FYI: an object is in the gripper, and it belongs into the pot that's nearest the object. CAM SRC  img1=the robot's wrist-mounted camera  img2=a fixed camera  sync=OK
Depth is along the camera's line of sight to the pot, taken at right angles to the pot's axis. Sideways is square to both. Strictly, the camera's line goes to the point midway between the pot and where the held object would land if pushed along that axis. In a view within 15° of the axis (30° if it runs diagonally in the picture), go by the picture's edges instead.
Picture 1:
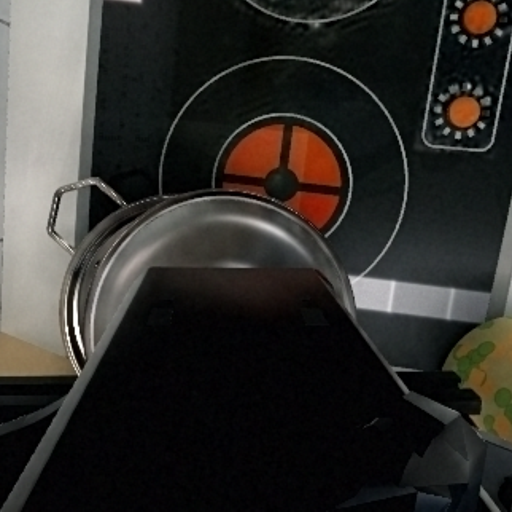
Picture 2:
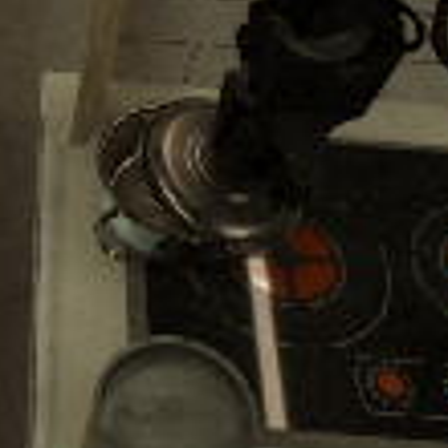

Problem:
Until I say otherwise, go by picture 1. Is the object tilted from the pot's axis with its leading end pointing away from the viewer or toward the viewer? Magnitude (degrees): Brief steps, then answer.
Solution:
Leading end at [222, 324]
10 mm back along its center line: [222, 332]
If it were straight, that would be at [218, 338]
The difference has a component of 7.3 px toward the viewer
At about 3.05 px/mm, that's 7.3 / 3.05 = 2.4 mm
Its rear end leans asin(2.4 / 10) = 14° that way, so its leading end points away from the viewer
=> away, 14 degrees

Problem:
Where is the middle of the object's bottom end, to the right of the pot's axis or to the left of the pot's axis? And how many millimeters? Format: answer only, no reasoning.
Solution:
right, 12.7 mm

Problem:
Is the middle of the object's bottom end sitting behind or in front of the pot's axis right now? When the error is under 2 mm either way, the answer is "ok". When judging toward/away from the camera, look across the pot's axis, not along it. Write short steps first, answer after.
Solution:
Picture 1: leading end at [222, 324], pot at [184, 324]
Picture 2: leading end at [221, 172], pot at [191, 167]
Let g be the gap along the axis, d the offset away from picture 1's camera, and s the offset to the right in picture 1
s ≈ 12.7 mm
In picture 1 it looks -5.5 mm out along the axis: 0.47 g + 0.88 d - 0.07 s = -5.5
In picture 2 it looks 2.6 mm out along the axis: 0.67 g - 0.04 d - 0.74 s = 2.6
Solving: g = 17.1 mm, d = -14.3 mm
=> in front
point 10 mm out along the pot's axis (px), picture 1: [177, 336]
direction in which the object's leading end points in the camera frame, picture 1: [-0.06, 0.08, 0.99]
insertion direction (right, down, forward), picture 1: [0.08, -0.12, 0.99]
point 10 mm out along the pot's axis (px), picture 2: [195, 155]
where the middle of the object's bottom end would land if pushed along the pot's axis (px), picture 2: [213, 193]
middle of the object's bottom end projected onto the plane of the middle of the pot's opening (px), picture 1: [228, 303]
